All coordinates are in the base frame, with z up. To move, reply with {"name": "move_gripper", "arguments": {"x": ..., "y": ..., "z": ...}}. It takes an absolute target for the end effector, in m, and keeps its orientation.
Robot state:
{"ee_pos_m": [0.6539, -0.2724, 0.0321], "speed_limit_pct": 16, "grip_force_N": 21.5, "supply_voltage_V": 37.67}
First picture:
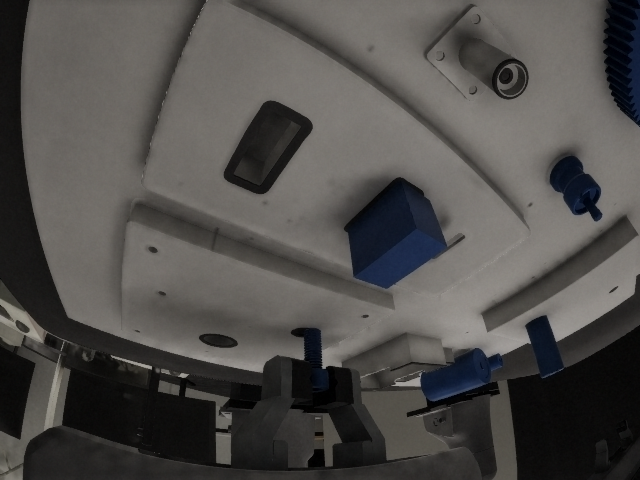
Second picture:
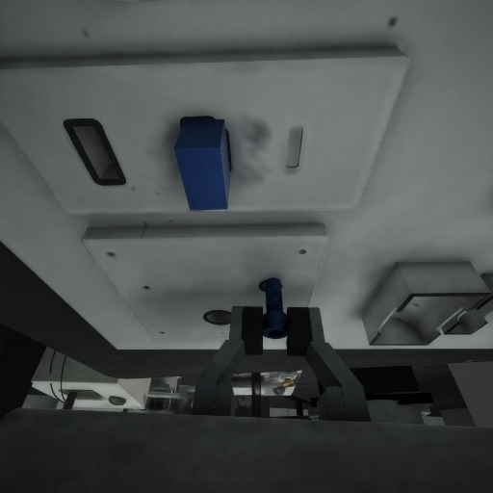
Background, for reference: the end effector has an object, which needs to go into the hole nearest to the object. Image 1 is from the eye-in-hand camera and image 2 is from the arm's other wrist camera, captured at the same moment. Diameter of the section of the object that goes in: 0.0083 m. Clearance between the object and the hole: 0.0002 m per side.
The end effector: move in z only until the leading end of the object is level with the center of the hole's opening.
{"name": "move_gripper", "arguments": {"x": 0.6539, "y": -0.2724, "z": 0.0314}}

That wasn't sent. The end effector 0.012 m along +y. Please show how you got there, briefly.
Now at [0.6539, -0.2724, 0.0321]
Move by [0.0000, 0.0120, 0.0000]
x: 0.6539 + 0.0000 = 0.6539
y: -0.2724 + 0.0120 = -0.2604
z: 0.0321 + 0.0000 = 0.0321
Final answer: {"name": "move_gripper", "arguments": {"x": 0.6539, "y": -0.2604, "z": 0.0321}}
